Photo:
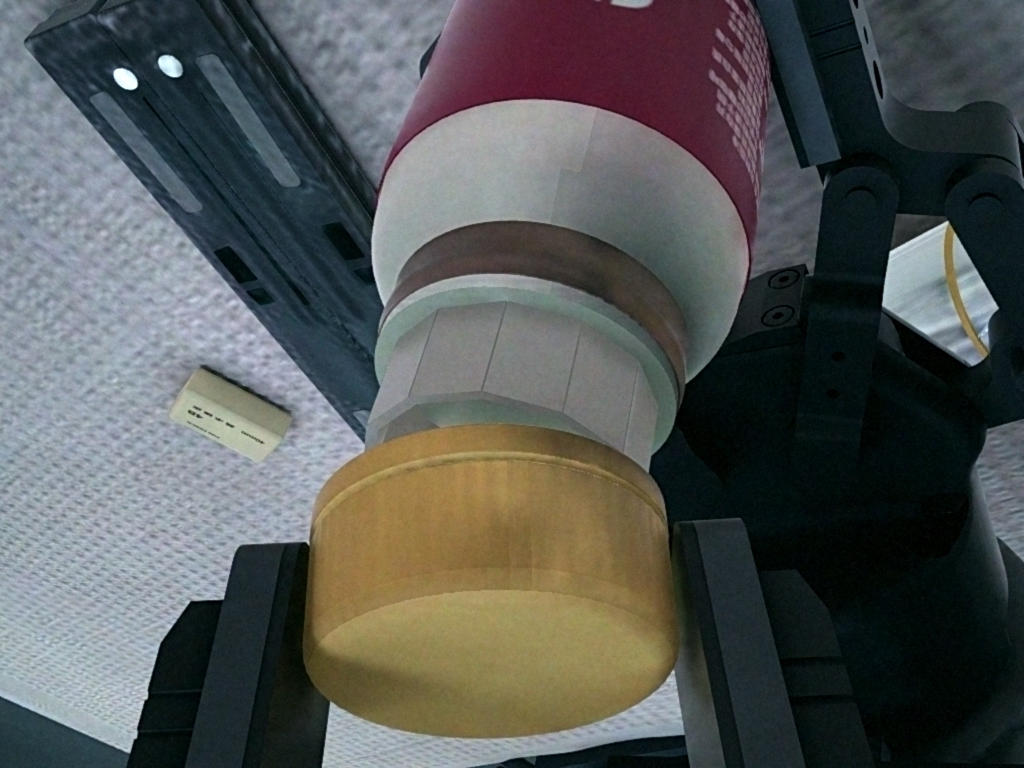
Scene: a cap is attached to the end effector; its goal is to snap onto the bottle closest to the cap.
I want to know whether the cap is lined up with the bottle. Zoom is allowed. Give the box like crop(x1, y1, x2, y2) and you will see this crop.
crop(240, 270, 730, 760)
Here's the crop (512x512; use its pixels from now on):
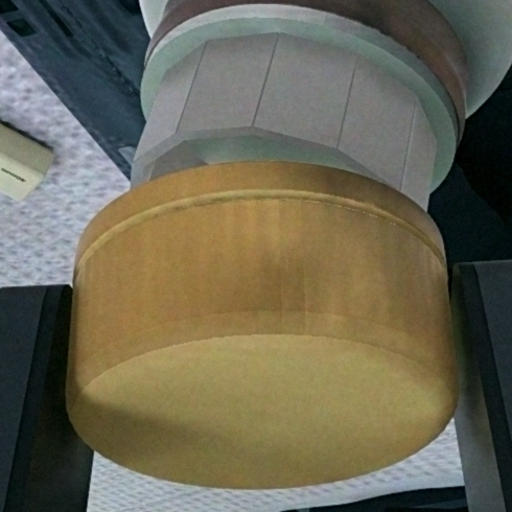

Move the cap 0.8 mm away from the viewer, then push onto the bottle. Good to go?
Not yet. Tilt the cap's back end 14° to the left, pivoting on its leading end. Then make that move, and slide it straight on.

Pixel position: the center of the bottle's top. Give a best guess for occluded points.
[271, 220]

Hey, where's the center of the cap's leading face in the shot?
[260, 265]

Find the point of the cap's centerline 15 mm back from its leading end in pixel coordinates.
[263, 395]

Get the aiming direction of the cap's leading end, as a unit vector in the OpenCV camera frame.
[-0.03, -0.79, 0.61]

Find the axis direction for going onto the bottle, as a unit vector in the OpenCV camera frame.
[0.21, -0.76, 0.61]

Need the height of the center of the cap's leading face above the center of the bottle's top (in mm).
6.4 mm

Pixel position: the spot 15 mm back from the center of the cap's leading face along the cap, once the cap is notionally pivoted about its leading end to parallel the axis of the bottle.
[228, 391]

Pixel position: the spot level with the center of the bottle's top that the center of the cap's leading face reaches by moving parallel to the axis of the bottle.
[273, 217]
